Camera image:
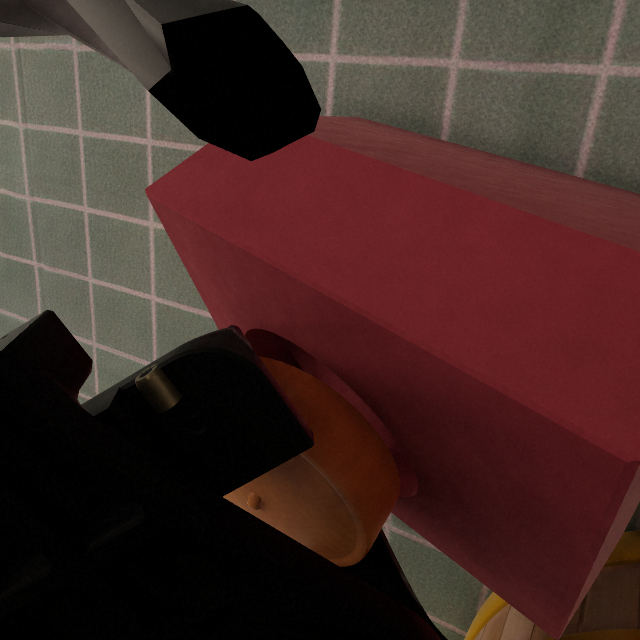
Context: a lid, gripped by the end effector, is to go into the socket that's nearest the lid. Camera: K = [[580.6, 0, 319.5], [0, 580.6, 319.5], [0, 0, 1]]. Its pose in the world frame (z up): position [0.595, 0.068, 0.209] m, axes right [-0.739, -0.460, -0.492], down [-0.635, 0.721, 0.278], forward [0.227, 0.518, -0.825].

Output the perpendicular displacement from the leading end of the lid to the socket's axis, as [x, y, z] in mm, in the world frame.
[0.3, 2.5, -1.8]

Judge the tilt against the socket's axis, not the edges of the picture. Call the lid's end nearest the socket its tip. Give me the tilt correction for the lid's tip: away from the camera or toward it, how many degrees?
Toward the camera, 16.2°

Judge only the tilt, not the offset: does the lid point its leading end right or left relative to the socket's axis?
Left

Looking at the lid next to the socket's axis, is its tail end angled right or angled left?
Right

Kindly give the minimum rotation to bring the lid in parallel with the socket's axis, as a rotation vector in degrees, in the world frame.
[-15, 6, -4]

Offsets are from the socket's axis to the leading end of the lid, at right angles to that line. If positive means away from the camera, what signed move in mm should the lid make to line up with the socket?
+3 mm

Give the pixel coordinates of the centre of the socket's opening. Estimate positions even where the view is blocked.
[325, 415]

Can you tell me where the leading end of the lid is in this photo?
[300, 440]

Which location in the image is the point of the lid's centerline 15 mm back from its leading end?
[270, 481]

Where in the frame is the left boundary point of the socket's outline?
[244, 336]

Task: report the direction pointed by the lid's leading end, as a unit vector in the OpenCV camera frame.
[0.52, -0.59, 0.62]

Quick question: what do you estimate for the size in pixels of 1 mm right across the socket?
3.4

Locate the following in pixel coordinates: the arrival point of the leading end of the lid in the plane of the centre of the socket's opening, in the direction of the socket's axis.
[326, 412]
